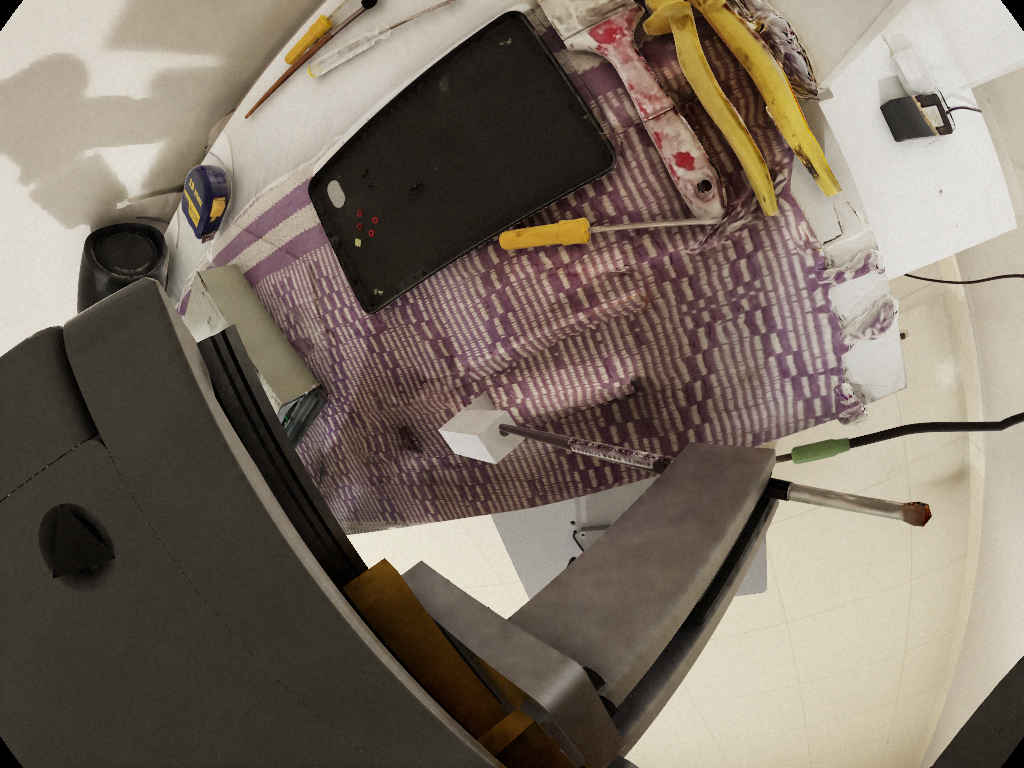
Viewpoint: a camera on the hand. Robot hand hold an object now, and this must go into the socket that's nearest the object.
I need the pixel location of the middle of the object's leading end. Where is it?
(500, 426)

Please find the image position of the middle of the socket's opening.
(504, 430)

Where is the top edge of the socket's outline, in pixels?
(505, 425)

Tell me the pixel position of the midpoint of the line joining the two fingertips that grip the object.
(733, 475)

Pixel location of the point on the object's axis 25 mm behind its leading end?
(530, 434)

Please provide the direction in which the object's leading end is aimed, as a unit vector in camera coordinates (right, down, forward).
[-0.53, -0.04, 0.85]

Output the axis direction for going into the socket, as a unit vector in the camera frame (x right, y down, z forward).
[-0.48, 0.05, 0.87]

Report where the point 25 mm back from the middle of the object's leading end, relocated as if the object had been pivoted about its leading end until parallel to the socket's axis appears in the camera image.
(527, 428)

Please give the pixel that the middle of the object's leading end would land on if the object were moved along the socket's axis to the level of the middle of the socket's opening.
(490, 425)

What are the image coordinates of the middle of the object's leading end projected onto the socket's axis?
(515, 431)

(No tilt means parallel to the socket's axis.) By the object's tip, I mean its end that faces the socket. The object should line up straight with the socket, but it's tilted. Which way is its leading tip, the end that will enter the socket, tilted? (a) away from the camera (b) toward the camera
b

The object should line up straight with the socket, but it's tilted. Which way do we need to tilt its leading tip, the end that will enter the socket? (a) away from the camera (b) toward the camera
a

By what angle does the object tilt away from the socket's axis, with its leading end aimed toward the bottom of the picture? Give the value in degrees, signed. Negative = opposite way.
-5

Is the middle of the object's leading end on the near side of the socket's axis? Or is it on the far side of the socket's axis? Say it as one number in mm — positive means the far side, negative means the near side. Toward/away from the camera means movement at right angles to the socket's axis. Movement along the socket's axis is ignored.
-8.2

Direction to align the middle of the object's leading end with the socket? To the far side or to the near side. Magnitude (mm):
8.2 mm to the far side

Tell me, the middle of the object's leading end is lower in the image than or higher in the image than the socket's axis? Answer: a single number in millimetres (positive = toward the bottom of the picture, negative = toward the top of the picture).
-1.7

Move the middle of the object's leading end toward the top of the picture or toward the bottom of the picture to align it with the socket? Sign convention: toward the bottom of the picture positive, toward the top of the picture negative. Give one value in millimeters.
1.7

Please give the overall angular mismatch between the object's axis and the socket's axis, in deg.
6
